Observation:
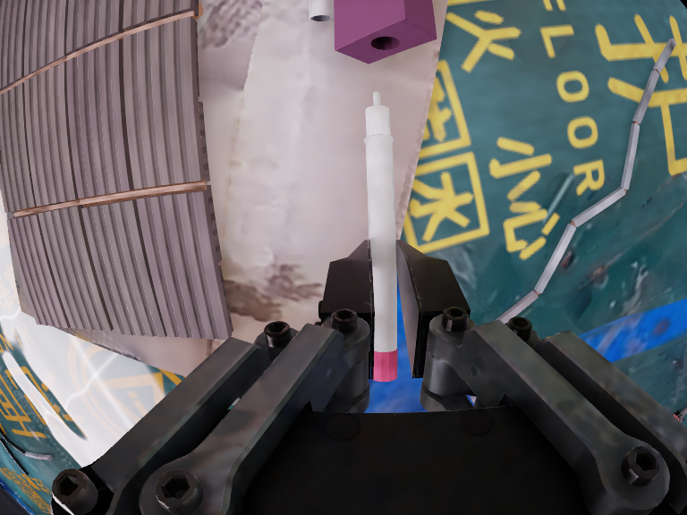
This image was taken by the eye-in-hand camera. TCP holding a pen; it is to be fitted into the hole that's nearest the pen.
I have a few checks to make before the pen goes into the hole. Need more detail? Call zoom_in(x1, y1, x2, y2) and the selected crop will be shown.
zoom_in(210, 0, 460, 250)
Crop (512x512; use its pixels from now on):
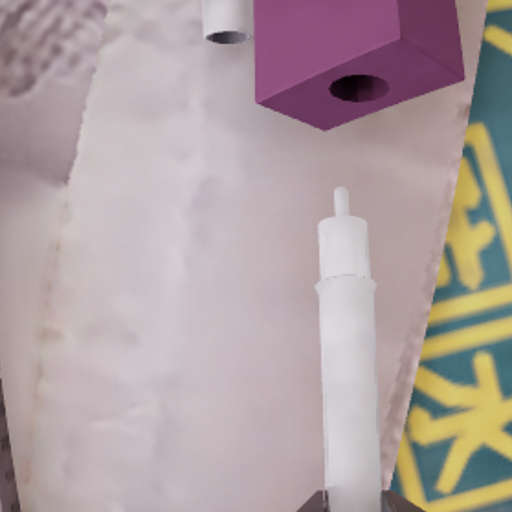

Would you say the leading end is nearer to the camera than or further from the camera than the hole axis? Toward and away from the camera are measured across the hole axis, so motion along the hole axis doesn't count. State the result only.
nearer

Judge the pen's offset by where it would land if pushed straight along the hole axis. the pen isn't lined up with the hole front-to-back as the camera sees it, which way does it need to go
back, away from the camera

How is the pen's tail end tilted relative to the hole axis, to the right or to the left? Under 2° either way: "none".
none

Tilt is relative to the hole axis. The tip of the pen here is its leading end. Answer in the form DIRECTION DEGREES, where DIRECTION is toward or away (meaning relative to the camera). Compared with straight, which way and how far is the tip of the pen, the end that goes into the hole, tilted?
away 4
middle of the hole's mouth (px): (359, 88)
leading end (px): (340, 187)
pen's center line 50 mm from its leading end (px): (351, 434)
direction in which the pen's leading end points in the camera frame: [-0.03, -1.00, -0.01]
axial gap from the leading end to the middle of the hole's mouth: 24 mm
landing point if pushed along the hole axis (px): (335, 83)
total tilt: 5°
